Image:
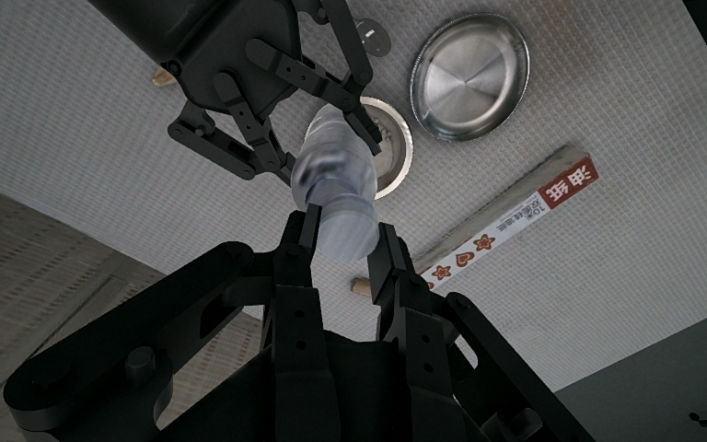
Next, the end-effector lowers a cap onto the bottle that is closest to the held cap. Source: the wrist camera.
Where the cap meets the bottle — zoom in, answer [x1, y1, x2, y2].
[240, 110, 400, 270]
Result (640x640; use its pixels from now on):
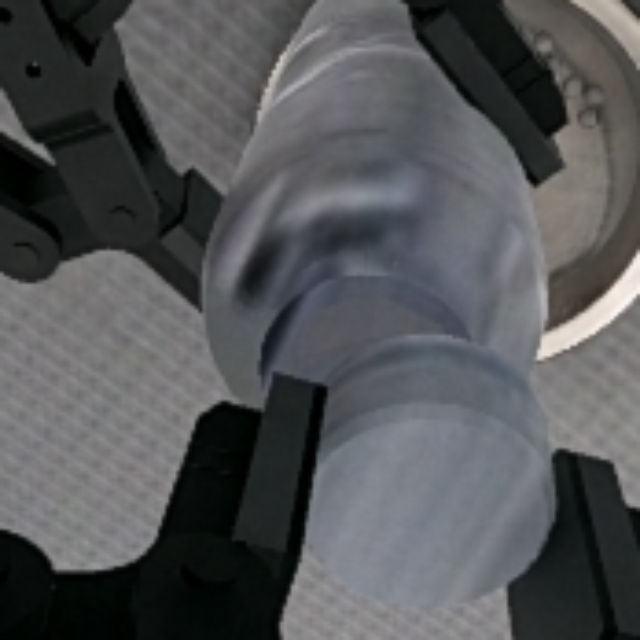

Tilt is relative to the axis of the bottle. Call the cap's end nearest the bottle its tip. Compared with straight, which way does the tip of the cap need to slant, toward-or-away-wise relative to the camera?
Away from the camera

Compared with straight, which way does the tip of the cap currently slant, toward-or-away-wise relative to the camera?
Toward the camera

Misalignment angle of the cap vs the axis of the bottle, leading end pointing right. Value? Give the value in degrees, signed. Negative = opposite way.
0

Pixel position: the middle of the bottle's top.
(364, 424)

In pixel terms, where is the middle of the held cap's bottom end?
(427, 437)

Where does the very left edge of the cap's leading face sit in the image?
(307, 430)

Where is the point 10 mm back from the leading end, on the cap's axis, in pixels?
(426, 484)

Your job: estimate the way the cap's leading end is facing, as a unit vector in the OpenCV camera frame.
[0.00, -0.59, 0.81]

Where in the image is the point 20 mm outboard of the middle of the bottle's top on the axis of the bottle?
(356, 511)

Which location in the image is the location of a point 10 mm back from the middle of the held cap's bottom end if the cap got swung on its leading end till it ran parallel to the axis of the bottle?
(427, 480)

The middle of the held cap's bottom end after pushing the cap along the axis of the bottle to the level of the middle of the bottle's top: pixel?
(427, 423)
